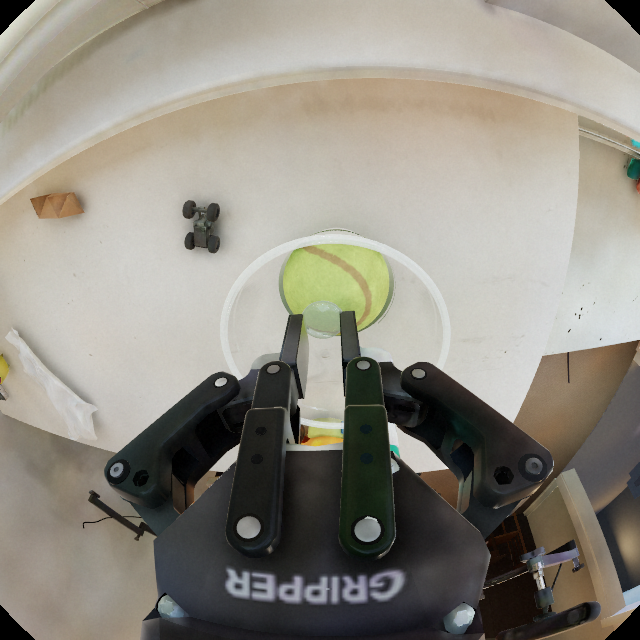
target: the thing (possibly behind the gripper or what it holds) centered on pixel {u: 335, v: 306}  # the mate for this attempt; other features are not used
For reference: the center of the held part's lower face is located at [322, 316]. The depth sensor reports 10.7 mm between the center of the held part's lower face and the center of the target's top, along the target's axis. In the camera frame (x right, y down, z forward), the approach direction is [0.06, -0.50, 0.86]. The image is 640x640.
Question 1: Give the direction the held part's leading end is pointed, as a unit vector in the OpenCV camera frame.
[0.02, -0.57, 0.82]

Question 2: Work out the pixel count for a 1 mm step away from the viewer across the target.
1.7

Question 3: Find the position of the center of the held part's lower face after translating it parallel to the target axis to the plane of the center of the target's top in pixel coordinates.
[323, 306]
